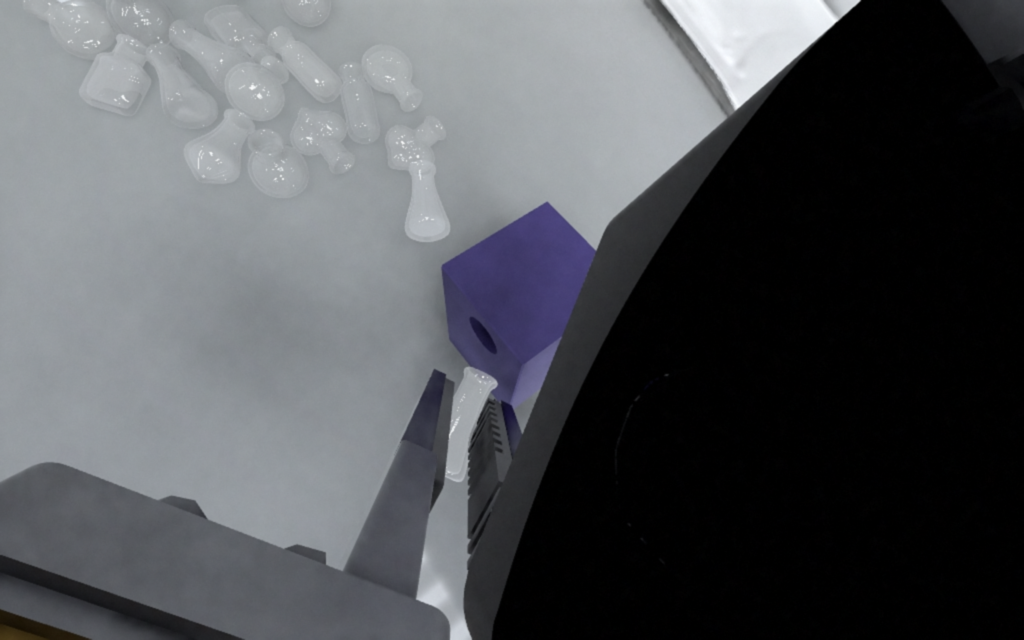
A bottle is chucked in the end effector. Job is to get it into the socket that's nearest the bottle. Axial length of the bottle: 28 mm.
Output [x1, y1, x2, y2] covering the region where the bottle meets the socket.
[400, 300, 580, 480]
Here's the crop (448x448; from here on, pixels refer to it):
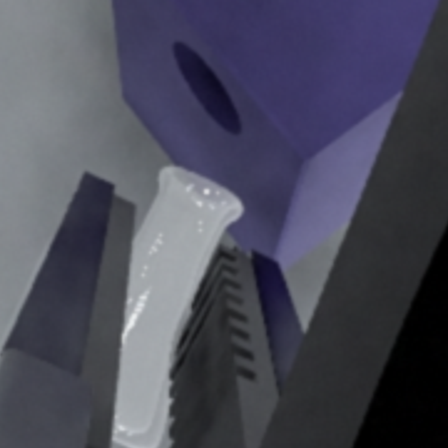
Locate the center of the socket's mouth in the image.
[206, 88]
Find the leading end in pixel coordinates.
[204, 186]
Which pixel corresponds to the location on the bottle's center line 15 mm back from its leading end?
[142, 308]
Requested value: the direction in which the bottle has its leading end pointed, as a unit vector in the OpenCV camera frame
[0.42, -0.83, 0.37]
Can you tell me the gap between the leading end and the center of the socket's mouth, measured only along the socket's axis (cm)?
0.46 cm
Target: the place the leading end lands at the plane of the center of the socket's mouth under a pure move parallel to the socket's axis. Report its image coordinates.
[236, 163]
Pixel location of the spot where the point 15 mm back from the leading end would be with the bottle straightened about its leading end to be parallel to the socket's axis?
[93, 266]
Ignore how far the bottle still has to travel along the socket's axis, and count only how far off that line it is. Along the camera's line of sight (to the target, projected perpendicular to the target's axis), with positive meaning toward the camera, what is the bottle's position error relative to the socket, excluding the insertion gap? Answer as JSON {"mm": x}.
{"mm": -8.3}
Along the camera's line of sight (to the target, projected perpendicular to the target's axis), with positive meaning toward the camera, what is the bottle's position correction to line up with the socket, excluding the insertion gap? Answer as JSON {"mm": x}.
{"mm": 8.3}
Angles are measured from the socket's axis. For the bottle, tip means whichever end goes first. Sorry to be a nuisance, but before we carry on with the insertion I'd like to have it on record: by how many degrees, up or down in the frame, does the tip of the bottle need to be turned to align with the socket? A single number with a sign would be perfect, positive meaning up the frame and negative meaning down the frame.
-27°
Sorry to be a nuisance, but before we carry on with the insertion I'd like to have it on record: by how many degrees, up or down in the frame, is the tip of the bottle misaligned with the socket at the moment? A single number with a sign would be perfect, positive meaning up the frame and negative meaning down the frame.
+27°
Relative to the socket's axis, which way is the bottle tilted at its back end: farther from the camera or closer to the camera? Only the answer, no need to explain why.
Closer
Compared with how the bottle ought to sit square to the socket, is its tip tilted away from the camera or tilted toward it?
Away from the camera
